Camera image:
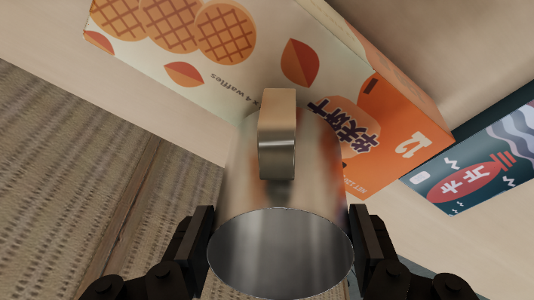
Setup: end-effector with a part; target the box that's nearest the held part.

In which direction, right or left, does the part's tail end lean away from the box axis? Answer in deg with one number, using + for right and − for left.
0
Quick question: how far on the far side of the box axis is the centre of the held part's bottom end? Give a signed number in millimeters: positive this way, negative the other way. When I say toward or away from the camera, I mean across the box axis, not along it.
31.8
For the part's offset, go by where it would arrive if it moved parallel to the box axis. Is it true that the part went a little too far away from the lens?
Yes
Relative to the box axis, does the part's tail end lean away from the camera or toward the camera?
toward
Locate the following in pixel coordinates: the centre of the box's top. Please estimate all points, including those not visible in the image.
(293, 97)
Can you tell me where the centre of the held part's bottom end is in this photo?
(284, 155)
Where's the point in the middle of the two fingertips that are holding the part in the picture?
(281, 219)
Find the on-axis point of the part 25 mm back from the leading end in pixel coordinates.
(283, 179)
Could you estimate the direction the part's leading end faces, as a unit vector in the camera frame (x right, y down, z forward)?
[0.01, -0.59, 0.81]
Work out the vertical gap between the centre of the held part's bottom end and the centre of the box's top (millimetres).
18.4
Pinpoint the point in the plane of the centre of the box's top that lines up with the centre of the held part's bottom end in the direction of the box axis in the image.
(285, 136)
